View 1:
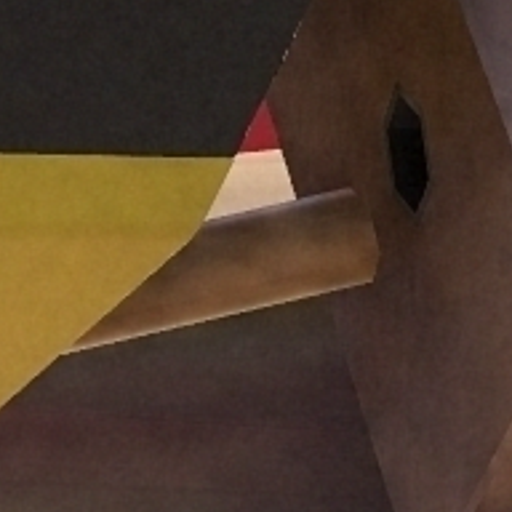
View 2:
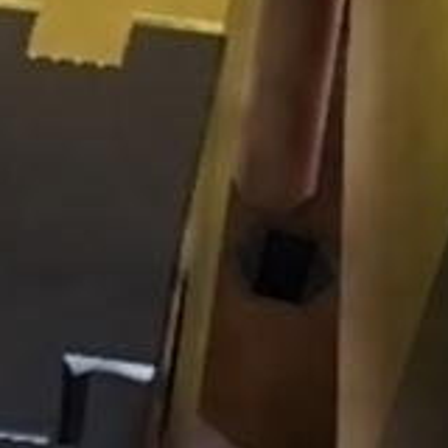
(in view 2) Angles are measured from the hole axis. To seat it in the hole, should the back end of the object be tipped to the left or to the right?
right
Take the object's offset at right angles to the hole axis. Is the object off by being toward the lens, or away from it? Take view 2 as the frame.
Away from the lens, 5.2 mm.
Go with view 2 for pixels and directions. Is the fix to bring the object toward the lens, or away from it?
Toward the lens, 5.2 mm.
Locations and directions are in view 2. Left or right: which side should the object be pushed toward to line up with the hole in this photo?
right
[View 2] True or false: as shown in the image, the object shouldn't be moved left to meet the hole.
True
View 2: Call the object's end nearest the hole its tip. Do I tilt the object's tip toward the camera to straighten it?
No.
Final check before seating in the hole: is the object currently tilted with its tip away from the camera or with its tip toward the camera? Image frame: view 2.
It is tilted with its tip 4° toward the camera.
